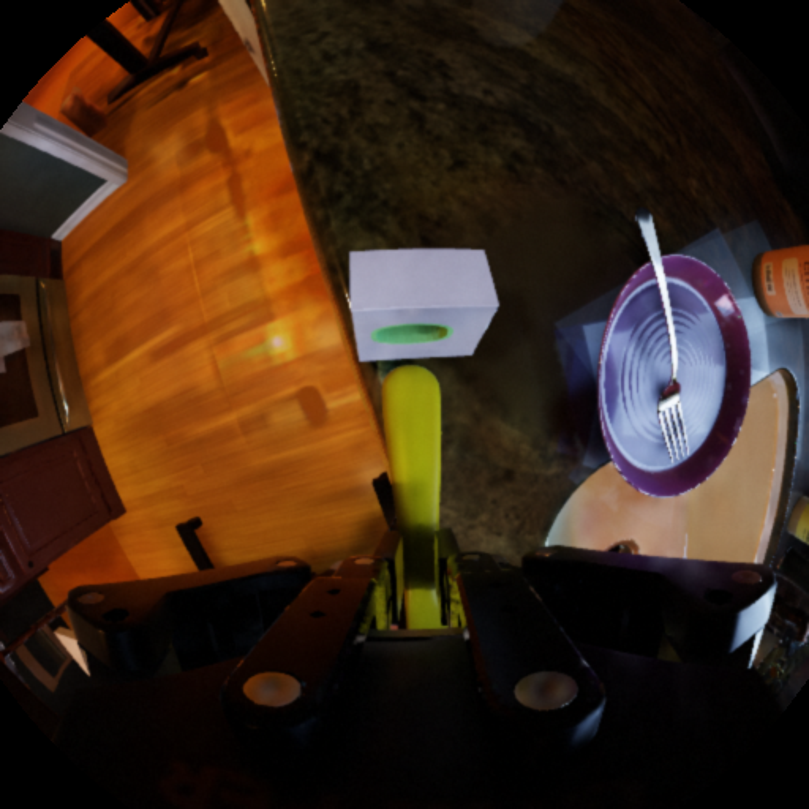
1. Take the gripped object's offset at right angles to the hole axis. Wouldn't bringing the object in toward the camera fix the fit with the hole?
Yes
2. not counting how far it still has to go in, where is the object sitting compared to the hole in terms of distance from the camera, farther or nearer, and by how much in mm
farther, 6 mm
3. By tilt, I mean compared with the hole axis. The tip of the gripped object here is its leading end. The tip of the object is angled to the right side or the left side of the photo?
It is angled to the right side.
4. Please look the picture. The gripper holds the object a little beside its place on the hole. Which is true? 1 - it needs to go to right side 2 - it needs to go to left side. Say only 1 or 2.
1
